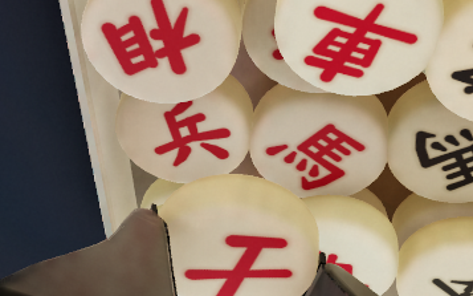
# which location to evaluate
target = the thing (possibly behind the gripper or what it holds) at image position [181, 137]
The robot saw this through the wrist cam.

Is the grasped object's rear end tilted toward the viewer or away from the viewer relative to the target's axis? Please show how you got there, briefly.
Leading end at x=237, y=225
10 mm back along its center line: x=232, y=272
If it were straight, that would be at x=231, y=271
The difference has a component of 1.1 px away from the viewer
At about 4.17 px/mm, that's 1.1 / 4.17 = 0.3 mm
Its rear end leans asin(0.3 / 10) = 2° that way, so its leading end points toward the viewer
So: away

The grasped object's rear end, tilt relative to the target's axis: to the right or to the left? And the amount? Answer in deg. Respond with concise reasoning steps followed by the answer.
Leading end at x=237, y=225
10 mm back along its center line: x=232, y=272
If it were straight, that would be at x=231, y=271
The difference has a component of 1.7 px to the right
At about 6.37 px/mm, that's 1.7 / 6.37 = 0.3 mm
Its rear end leans asin(0.3 / 10) = 2° that way, so its leading end points to the left
So: right, 2°

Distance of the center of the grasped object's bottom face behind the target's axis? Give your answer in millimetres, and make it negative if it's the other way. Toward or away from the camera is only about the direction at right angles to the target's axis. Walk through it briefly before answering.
Leading end at x=237, y=225, target at x=181, y=137
Gap along the axis ≈ 28.2 mm
Pushed straight on, it lands at x=253, y=115
Its miss has a component of 35.4 px toward the viewer
Scale that way ≈ 4.02 px/mm
Offset = 35.4 / 4.02 = 8.8 mm
So: -8.8

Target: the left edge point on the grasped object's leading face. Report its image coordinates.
x=158, y=212

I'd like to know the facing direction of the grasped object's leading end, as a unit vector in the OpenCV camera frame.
[0.13, -0.71, 0.69]

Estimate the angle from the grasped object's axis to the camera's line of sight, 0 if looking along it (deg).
48°

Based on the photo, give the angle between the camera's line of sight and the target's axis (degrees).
42°
